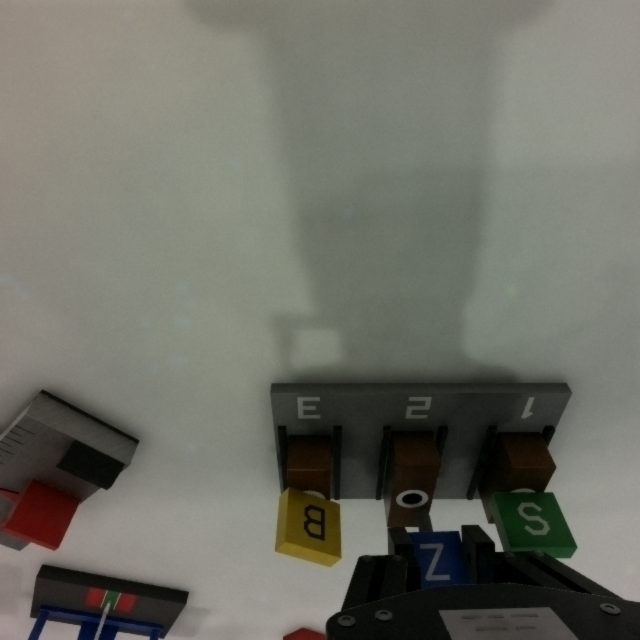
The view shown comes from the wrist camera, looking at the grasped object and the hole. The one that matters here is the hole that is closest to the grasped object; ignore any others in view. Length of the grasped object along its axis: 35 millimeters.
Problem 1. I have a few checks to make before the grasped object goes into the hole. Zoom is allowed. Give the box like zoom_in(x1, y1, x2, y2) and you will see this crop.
zoom_in(370, 470, 490, 590)
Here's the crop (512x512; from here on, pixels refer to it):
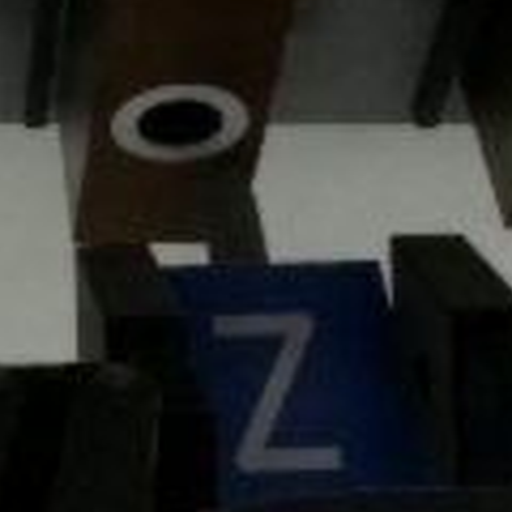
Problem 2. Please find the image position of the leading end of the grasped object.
[222, 174]
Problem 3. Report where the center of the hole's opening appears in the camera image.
[180, 123]
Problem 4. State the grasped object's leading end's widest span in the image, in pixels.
50 px
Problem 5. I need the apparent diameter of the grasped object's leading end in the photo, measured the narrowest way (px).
22 px
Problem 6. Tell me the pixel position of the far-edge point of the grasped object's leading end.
[223, 185]
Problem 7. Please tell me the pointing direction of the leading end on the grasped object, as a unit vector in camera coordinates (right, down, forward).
[-0.02, -0.66, 0.75]
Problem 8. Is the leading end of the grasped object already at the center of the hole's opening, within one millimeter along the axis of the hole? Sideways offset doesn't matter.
yes
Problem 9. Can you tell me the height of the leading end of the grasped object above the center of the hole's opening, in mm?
1 mm
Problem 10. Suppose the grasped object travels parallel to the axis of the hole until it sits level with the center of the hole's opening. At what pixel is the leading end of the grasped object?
[220, 166]
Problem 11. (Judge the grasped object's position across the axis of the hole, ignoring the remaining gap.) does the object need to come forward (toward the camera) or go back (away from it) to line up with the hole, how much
forward, 9 mm
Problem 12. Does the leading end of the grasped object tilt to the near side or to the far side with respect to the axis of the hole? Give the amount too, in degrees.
near side, 5°
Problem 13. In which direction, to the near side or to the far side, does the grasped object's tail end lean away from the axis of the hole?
far side
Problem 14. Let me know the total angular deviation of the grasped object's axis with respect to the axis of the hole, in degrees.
5°
